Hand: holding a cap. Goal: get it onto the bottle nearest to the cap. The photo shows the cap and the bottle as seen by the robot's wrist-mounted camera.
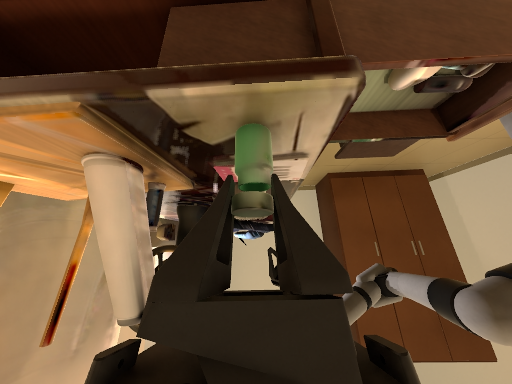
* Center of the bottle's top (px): [254, 187]
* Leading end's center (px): [252, 198]
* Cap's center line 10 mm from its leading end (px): [252, 212]
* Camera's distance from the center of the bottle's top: 11.5 cm
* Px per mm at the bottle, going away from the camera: 0.4
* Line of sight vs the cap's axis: 71°
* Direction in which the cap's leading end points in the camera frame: [-0.01, -0.93, 0.37]
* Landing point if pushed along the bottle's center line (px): [252, 187]
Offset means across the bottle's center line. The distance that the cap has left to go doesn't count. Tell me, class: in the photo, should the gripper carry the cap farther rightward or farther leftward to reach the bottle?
It should carry it farther rightward.
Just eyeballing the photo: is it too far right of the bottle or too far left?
It's too far left.
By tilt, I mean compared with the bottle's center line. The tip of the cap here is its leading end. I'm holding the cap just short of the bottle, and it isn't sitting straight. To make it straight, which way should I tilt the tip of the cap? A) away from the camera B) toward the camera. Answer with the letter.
B
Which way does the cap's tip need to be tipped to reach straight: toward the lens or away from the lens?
Toward the lens, by 5°.
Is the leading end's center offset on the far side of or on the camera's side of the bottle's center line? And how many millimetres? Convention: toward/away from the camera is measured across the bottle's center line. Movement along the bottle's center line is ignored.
Unclear from this view: somewhere between 7 mm to the camera's side and 3 mm to the far side. A closer look or another angle would help.
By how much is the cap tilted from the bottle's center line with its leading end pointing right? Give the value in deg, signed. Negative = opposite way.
1
